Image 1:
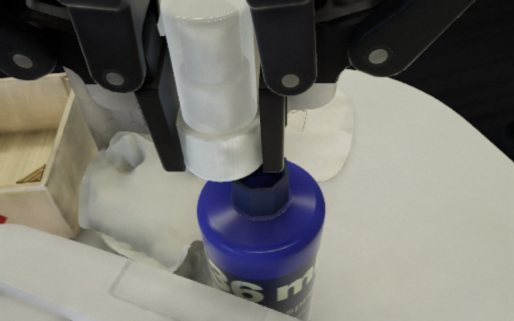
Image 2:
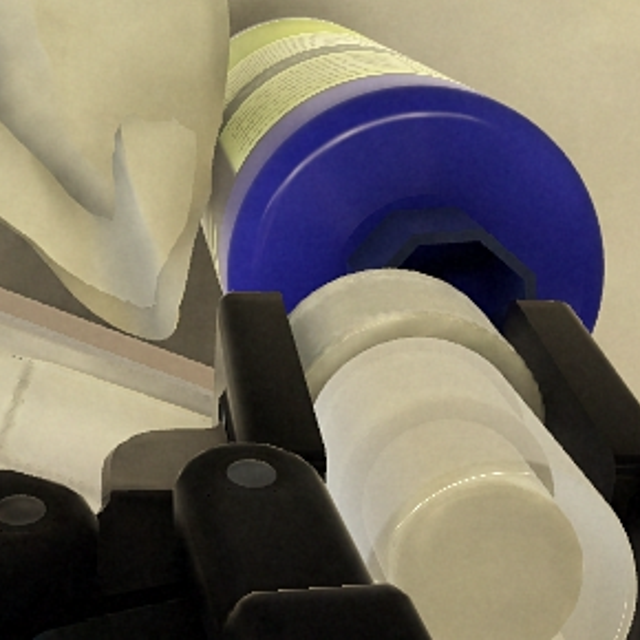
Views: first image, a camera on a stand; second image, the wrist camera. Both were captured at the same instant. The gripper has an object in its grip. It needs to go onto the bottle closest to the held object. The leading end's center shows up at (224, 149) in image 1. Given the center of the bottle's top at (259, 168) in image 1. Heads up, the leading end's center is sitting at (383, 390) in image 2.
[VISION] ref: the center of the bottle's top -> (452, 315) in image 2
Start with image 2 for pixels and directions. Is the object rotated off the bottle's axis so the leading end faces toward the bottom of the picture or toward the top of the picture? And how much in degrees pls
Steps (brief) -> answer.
Leading end at (383, 390)
50 mm back along its center line: (499, 592)
If it were straight, that would be at (502, 588)
The difference has a component of 4.2 px toward the bottom of the picture
At about 12.19 px/mm, that's 4.2 / 12.19 = 0.3 mm
Its tail end leans asin(0.3 / 50) = 0° that way
=> 0°
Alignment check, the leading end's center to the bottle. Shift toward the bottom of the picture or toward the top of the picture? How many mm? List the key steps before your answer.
Leading end at (383, 390), bottle at (452, 315)
Gap along the axis ≈ 14.7 mm
Pushed straight on, it lands at (361, 353)
Its miss has a component of 36.2 px toward the bottom of the picture
Scale that way ≈ 8.12 px/mm
Offset = 36.2 / 8.12 = 4.5 mm
=> up, 4.5 mm
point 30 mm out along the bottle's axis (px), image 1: (257, 102)
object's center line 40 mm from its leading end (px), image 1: (211, 39)
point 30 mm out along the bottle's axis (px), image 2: (520, 393)
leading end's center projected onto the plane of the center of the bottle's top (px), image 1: (228, 178)
